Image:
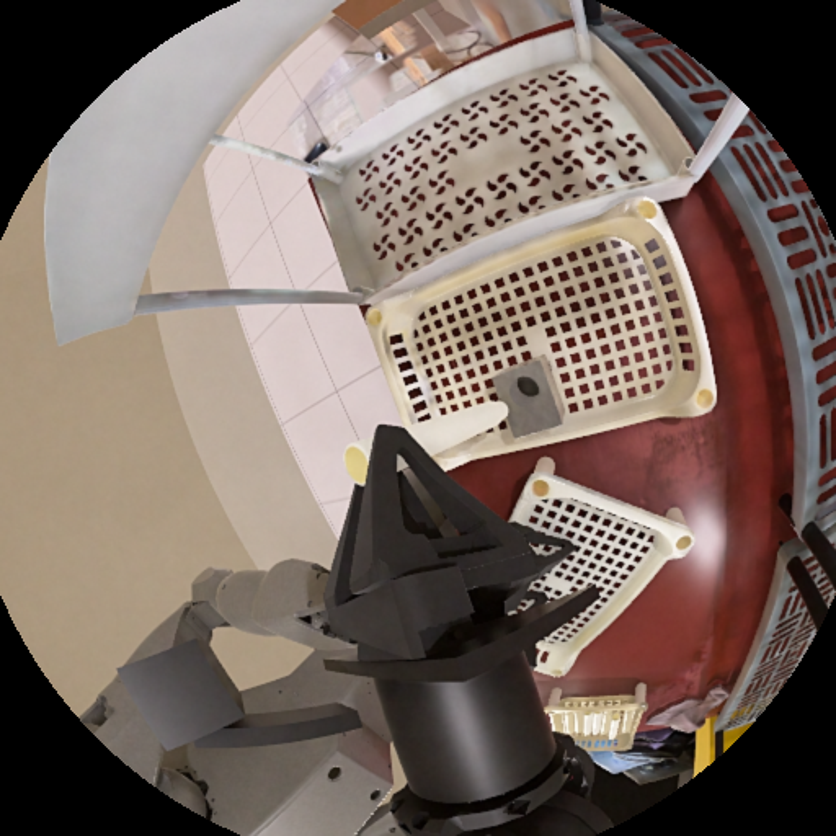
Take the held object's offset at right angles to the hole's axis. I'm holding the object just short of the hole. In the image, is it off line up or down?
down
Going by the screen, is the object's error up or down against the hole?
The error is down on the screen.
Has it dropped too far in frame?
Yes
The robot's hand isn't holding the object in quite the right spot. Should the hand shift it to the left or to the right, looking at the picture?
It should shift it to the right.
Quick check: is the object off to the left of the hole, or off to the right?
It's off to the left.
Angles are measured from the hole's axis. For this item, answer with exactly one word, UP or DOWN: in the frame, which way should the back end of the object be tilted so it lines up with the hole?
DOWN
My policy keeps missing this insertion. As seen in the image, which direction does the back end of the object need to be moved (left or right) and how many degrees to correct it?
Right, 13 degrees
